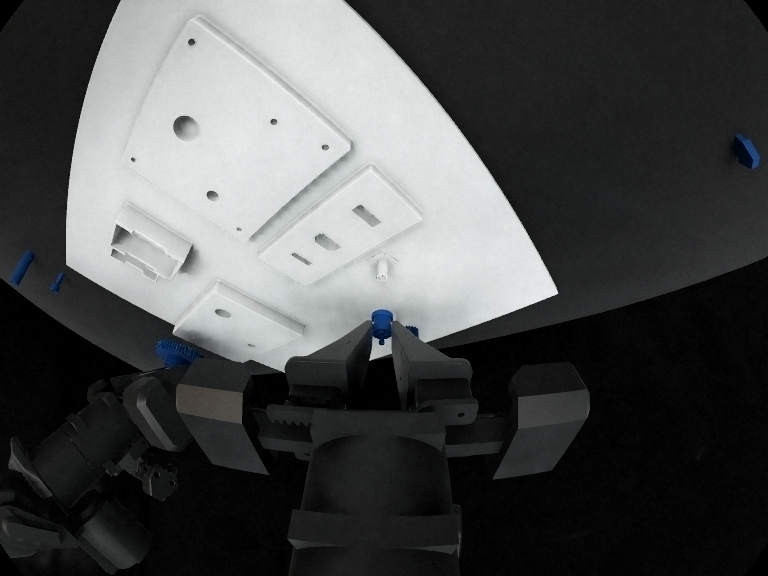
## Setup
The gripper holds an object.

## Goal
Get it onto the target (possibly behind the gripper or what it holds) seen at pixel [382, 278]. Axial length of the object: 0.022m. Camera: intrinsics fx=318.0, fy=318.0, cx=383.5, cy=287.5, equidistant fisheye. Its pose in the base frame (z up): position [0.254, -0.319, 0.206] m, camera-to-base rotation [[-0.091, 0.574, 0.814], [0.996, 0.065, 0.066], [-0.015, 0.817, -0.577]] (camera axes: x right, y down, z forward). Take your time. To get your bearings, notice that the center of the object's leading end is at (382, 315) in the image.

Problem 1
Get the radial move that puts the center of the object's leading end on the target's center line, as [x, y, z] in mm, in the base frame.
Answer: [0.0, -0.7, 0.0]
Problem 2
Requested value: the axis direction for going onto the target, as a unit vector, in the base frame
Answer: [0.00, 0.00, -1.00]
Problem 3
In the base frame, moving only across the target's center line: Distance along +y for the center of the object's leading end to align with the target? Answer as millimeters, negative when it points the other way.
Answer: -1
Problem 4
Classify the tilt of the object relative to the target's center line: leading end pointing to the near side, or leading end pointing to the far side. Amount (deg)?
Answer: far side, 3°
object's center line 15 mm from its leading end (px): (381, 334)
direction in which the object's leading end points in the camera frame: [0.02, -0.78, 0.62]
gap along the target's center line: 31 mm
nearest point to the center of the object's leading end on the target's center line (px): (381, 315)
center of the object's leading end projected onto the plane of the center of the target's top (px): (383, 278)
